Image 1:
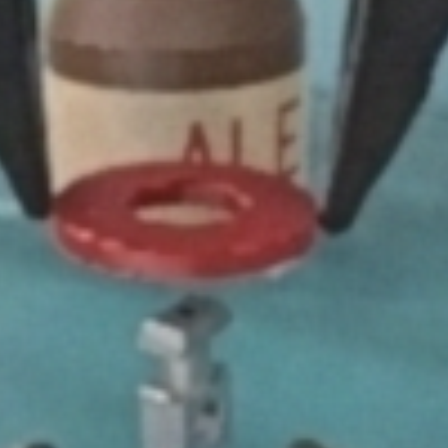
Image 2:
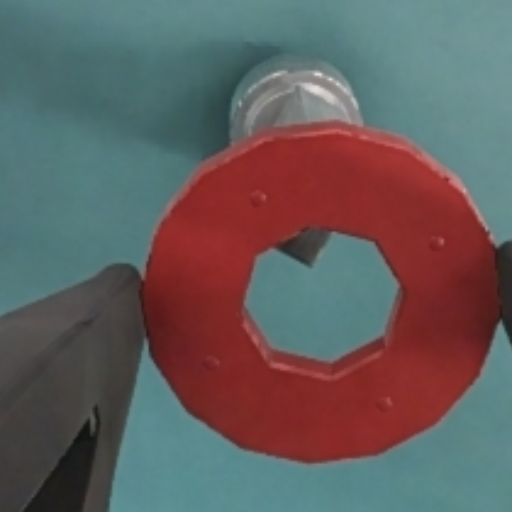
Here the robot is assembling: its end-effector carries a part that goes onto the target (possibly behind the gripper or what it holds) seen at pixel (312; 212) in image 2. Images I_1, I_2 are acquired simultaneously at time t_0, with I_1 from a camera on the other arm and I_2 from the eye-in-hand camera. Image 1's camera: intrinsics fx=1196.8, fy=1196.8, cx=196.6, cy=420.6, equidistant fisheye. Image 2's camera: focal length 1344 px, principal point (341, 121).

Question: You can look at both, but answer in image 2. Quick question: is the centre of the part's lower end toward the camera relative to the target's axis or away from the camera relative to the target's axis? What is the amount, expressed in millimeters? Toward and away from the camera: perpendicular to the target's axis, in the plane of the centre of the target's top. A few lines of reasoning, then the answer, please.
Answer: Image 2: leading end at (321, 288), target at (312, 212)
Image 1: leading end at (185, 228), target at (185, 311)
Let g be the gap along the axis, d the offset away from image 2's camera, and s the offset to the right in image 2
s ≈ -0.7 mm
In image 2 it looks 9.4 mm out along the axis: 0.31 g + 0.95 d + 0.01 s = 9.4
In image 1 it looks 13.6 mm out along the axis: 0.89 g + 0.46 d - 0.04 s = 13.6
Solving: g = 12.2 mm, d = 5.9 mm
Answer: away, 5.9 mm

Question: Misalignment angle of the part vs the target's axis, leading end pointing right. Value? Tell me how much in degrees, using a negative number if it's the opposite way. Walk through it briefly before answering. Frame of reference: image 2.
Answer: Leading end at (321, 288)
10 mm back along its center line: (324, 322)
If it were straight, that would be at (326, 319)
The difference has a component of 3.3 px left
At about 8.6 px/mm, that's 3.3 / 8.6 = 0.4 mm
Its rear end leans asin(0.4 / 10) = 2° that way, so its leading end points right
Answer: 2
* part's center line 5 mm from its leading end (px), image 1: (186, 199)
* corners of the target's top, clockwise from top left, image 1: (142, 321), (190, 290), (228, 302), (180, 334)
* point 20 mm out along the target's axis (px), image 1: (183, 198)
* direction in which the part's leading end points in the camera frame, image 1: [-0.02, 0.86, 0.51]
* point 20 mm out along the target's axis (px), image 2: (322, 265)
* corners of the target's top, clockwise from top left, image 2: (313, 155), (363, 184), (311, 267), (261, 240)
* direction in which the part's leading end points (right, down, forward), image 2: [-0.05, -0.28, 0.96]
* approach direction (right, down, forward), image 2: [-0.08, -0.24, 0.97]
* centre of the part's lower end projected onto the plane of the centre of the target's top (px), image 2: (315, 254)
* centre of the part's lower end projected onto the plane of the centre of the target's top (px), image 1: (186, 295)

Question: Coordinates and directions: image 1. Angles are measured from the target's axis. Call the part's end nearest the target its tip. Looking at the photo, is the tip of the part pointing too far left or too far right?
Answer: It's pointing too far left.
